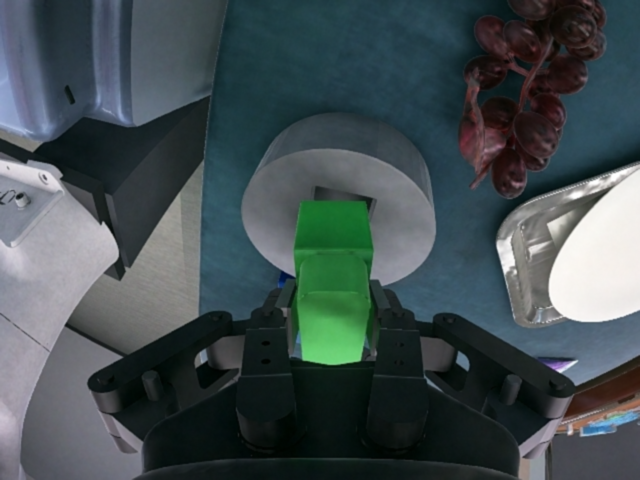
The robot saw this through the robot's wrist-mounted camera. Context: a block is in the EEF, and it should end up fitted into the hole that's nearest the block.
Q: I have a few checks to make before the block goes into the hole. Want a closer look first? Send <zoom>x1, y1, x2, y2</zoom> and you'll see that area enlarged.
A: <zoom>180, 150, 450, 420</zoom>
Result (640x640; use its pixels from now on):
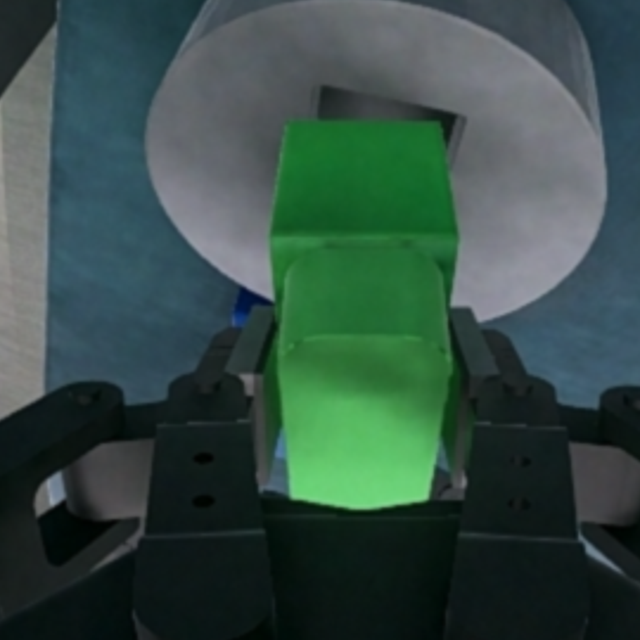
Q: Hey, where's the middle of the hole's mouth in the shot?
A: [368, 201]
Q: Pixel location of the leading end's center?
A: [361, 236]
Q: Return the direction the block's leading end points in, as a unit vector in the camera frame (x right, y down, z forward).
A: [0.03, -0.64, 0.77]
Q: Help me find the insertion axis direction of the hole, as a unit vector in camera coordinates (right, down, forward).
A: [0.18, -0.74, 0.65]
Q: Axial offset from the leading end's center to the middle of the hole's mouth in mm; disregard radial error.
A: 13 mm
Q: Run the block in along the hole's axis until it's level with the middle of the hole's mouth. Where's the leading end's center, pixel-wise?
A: [369, 196]
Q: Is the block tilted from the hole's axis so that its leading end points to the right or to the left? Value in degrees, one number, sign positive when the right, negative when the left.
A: -7.6
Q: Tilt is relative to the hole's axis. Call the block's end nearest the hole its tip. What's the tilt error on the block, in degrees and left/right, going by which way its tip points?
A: 7.6° left
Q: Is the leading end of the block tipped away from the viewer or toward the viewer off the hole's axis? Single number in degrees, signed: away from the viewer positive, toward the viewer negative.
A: +9.9
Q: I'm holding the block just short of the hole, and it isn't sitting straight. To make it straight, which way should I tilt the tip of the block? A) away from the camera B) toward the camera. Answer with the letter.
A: B
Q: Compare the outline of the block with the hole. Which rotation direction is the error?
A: Counterclockwise
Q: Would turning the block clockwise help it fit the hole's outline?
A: Yes.
